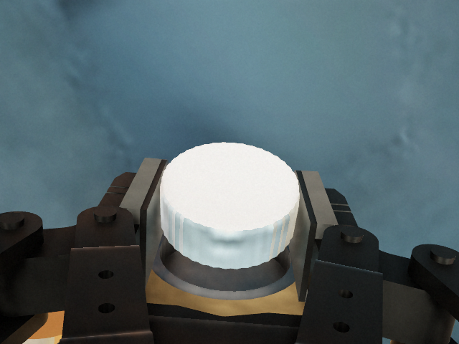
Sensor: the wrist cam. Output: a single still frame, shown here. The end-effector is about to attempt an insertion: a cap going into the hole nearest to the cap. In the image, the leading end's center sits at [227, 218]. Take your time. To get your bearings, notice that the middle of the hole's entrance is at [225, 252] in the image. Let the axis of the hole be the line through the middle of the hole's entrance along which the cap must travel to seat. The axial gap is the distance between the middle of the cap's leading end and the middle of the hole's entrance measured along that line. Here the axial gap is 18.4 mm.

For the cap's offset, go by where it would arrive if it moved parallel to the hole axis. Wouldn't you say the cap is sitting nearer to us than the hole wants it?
Yes
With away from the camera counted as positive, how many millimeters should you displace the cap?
11.5 mm
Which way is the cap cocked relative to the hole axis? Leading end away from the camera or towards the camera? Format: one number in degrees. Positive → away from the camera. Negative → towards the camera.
16
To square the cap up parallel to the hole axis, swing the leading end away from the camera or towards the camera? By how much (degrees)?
Towards, 16 deg
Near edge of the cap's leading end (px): [223, 269]
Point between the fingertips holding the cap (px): [228, 201]
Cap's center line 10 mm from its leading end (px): [230, 192]
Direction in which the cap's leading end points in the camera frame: [-0.06, 0.78, 0.62]
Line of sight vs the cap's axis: 47 deg
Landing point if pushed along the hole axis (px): [223, 271]
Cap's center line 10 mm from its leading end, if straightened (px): [230, 187]
